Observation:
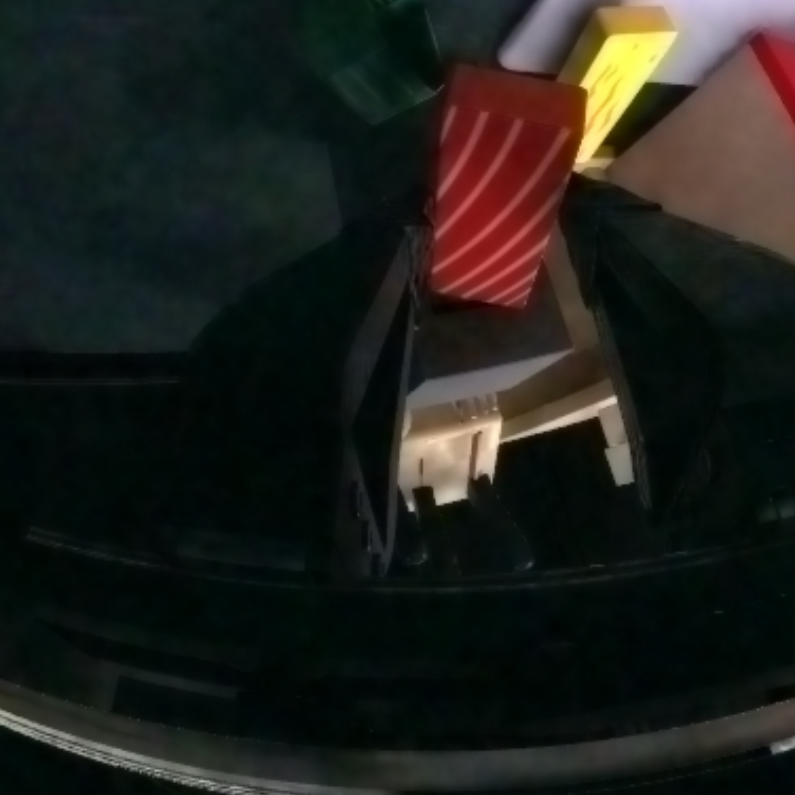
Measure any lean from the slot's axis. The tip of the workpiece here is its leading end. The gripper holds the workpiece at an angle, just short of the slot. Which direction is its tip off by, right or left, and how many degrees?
Right, 14 degrees

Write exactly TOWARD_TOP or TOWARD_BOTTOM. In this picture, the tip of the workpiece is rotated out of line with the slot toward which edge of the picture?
TOWARD_BOTTOM

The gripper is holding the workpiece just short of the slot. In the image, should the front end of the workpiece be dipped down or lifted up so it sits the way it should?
up

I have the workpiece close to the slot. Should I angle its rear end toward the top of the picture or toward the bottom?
Bottom

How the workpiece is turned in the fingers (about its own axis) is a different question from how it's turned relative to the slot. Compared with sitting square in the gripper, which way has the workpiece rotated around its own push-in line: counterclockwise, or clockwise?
It has rotated clockwise, by 13 degrees.

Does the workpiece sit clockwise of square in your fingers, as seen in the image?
Yes

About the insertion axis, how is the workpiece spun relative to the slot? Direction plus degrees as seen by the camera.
CW 27°

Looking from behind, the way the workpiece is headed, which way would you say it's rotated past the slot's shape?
Clockwise.
